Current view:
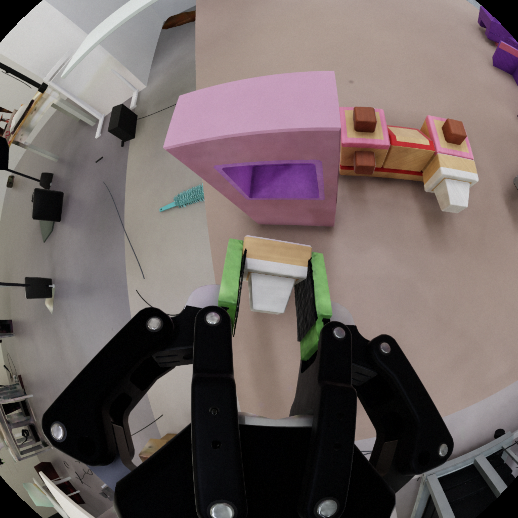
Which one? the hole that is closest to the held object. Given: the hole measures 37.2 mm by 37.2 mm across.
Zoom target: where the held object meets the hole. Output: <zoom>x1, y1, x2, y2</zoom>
<zoom>160, 120, 390, 350</zoom>
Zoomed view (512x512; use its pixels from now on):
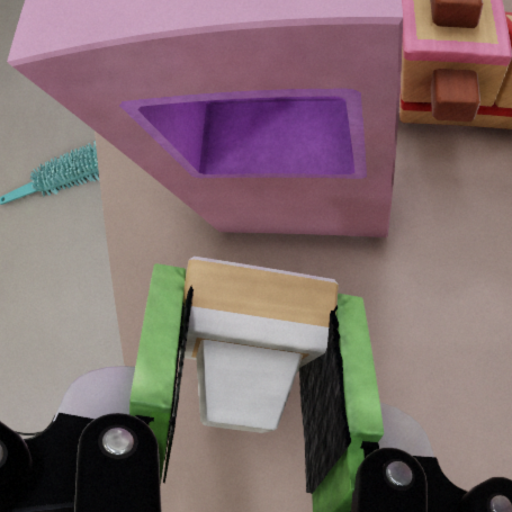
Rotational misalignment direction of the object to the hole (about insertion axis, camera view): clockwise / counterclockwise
clockwise
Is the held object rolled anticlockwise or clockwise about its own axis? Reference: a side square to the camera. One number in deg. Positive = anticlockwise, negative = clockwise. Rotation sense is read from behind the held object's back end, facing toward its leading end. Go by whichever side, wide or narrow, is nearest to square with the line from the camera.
-7
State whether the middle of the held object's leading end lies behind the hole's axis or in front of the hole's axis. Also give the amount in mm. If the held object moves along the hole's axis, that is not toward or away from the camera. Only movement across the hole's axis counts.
Behind, 21.5 mm
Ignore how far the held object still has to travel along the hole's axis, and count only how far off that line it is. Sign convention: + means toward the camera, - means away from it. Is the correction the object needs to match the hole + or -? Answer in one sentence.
The correction is +.
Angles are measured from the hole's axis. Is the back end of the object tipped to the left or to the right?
left
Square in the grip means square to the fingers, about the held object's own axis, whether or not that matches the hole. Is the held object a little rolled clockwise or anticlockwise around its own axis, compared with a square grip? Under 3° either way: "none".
none
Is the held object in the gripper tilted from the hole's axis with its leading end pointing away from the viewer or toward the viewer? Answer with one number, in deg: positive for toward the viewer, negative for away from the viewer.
-11
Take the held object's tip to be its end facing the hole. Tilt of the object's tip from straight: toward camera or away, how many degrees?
Away, 11°
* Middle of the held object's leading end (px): [253, 289]
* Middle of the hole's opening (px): [258, 142]
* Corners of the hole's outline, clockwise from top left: [134, 107], [345, 96], [355, 174], [200, 174]
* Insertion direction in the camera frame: [0.09, -0.99, 0.08]
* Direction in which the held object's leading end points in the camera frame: [0.13, -0.95, 0.27]
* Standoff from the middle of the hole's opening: 27.2 mm
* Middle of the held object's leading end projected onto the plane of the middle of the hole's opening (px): [262, 177]
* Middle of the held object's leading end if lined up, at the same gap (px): [248, 274]
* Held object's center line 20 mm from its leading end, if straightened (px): [246, 375]
